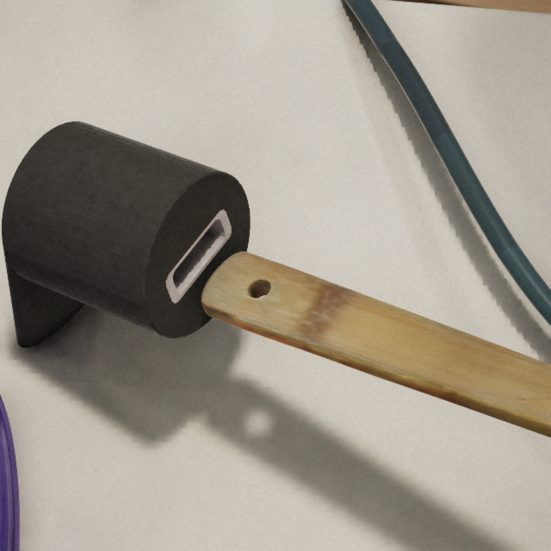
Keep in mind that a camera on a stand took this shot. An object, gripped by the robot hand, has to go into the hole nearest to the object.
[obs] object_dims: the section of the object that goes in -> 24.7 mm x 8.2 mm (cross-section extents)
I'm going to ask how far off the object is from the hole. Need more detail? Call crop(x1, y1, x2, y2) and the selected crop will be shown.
crop(120, 130, 450, 460)
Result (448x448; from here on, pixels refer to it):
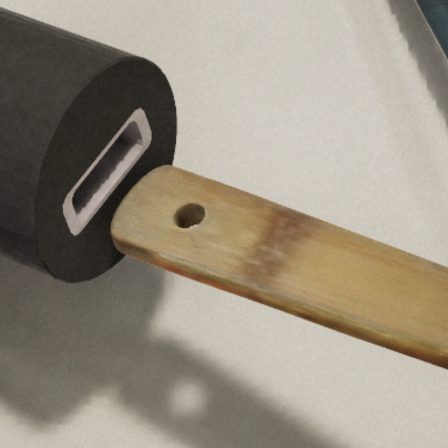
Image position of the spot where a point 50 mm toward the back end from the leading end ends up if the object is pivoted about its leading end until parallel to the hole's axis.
(300, 270)
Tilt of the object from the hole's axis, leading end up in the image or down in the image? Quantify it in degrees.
Down, 1°
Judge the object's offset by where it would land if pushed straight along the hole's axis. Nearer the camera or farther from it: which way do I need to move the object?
Nearer the camera.
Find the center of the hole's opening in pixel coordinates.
(107, 171)
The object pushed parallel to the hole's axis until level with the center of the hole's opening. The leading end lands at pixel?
(117, 198)
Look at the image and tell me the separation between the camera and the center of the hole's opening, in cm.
64.1 cm
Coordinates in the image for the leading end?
(128, 202)
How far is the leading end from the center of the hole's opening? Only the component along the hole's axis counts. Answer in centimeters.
0.33 cm
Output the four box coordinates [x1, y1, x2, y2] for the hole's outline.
[69, 116, 145, 226]
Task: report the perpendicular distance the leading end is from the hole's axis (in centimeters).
1.00 cm
